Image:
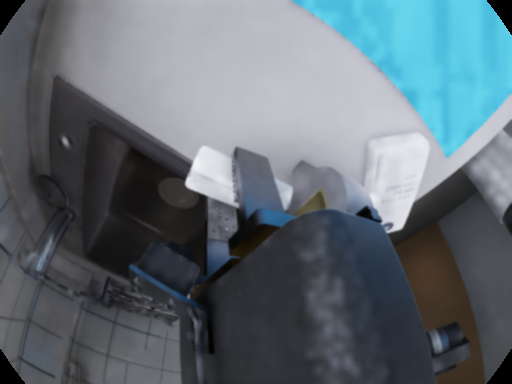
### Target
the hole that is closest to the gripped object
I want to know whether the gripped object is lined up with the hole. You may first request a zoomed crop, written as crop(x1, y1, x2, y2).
crop(140, 110, 350, 320)
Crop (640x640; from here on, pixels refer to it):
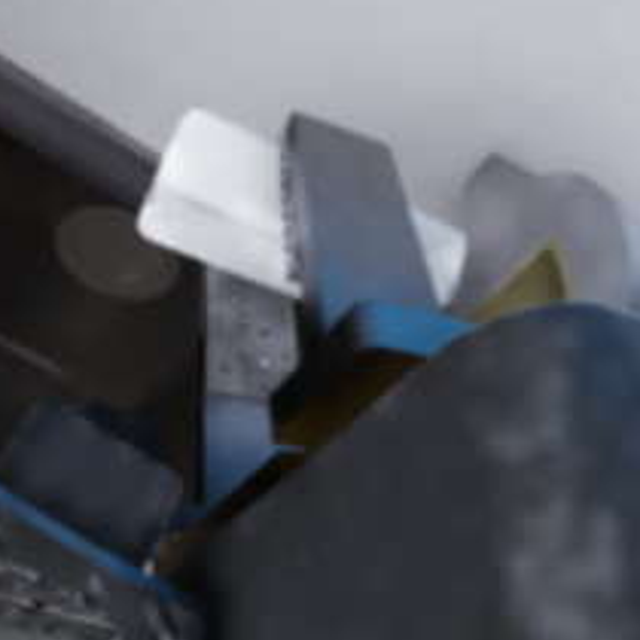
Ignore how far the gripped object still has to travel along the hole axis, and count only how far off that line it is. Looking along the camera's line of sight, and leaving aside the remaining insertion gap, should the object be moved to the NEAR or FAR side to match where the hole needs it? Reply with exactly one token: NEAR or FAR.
NEAR
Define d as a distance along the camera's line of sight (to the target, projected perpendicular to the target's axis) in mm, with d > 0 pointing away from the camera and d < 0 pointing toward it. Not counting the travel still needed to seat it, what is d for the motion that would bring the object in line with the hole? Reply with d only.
-2.3
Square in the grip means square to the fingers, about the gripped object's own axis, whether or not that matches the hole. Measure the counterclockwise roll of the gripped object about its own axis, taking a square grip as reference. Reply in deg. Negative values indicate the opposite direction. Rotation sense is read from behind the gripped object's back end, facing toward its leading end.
-26
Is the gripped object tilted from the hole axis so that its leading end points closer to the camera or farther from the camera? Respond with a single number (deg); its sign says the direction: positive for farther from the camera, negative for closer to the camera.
0
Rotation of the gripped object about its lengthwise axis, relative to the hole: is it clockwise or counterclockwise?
clockwise
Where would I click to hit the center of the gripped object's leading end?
(420, 286)
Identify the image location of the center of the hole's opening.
(504, 321)
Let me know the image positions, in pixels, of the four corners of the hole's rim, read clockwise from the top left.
(452, 333), (551, 240), (568, 305), (458, 395)
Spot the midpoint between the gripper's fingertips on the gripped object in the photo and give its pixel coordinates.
(287, 212)
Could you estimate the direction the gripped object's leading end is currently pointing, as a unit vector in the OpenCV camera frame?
[0.87, 0.38, 0.32]
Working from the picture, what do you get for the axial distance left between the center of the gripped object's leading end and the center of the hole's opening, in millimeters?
25.7
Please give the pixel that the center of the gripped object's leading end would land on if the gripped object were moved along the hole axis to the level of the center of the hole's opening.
(500, 318)
